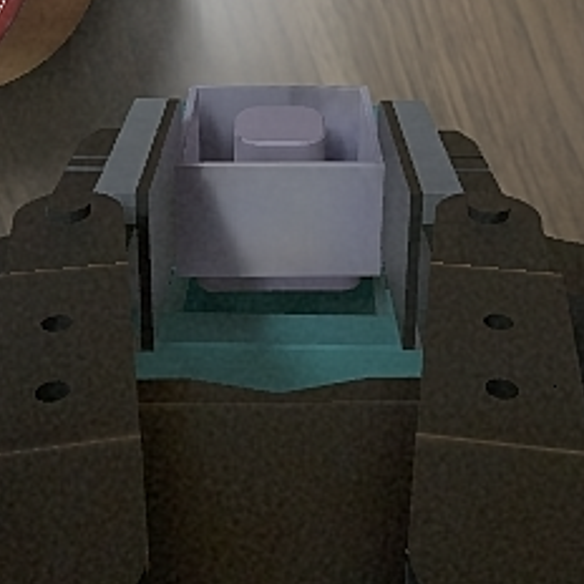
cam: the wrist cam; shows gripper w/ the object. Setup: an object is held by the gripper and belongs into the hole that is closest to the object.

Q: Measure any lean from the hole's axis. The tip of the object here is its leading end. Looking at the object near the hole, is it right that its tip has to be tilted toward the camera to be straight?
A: Yes
